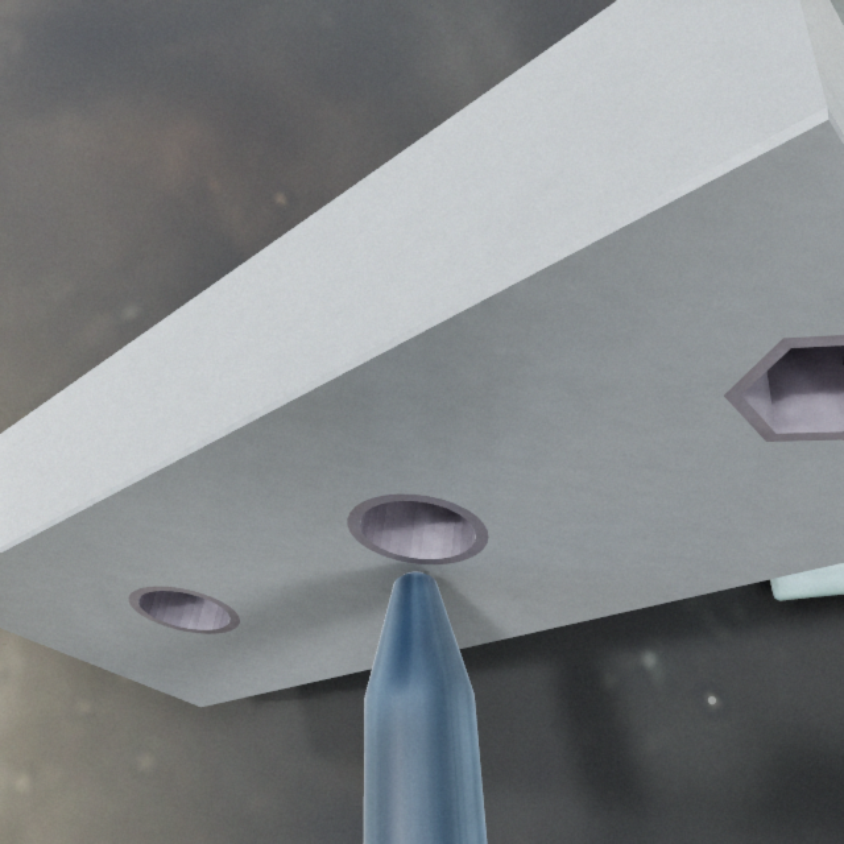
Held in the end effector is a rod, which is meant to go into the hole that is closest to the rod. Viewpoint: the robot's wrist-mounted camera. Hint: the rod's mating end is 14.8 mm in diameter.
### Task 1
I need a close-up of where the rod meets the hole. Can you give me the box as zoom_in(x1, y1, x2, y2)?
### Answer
zoom_in(200, 364, 680, 844)
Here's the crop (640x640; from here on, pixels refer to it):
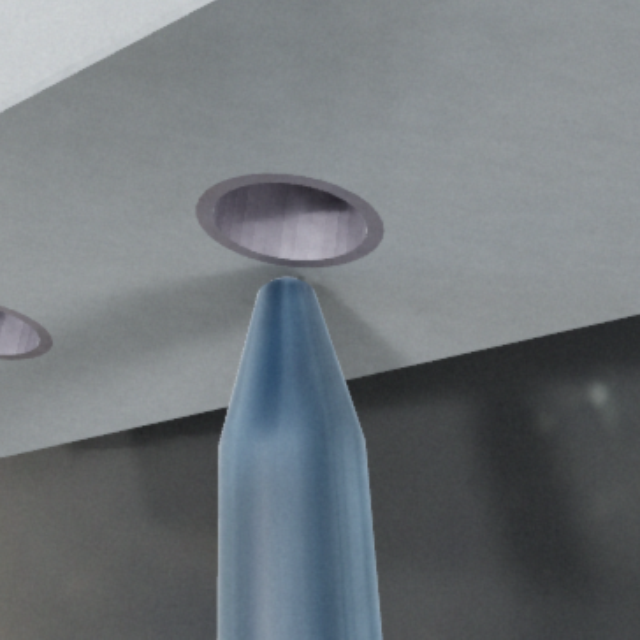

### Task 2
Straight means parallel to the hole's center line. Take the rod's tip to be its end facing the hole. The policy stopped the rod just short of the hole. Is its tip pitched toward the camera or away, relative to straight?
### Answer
Its tip is pitched away from the camera.

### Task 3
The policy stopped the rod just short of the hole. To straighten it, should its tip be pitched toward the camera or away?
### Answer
Its tip should be pitched toward the camera.

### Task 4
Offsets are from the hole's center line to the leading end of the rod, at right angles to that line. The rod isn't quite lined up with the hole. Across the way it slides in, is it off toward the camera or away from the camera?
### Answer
away

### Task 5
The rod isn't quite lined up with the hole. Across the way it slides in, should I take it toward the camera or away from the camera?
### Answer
toward

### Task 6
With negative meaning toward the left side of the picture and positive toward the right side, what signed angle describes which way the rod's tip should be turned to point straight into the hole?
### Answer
+8°

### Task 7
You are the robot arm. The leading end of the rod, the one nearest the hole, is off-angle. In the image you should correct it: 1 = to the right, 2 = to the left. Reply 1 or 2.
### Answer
1
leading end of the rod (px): [285, 287]
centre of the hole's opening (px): [289, 223]
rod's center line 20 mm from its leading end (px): [292, 455]
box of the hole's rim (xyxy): [212, 182, 367, 260]
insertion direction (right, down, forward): [0.12, -0.80, 0.58]
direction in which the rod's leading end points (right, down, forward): [-0.04, -0.72, 0.69]
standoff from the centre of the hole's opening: 2 mm
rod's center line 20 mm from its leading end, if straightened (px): [262, 465]
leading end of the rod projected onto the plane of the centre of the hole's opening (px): [287, 272]
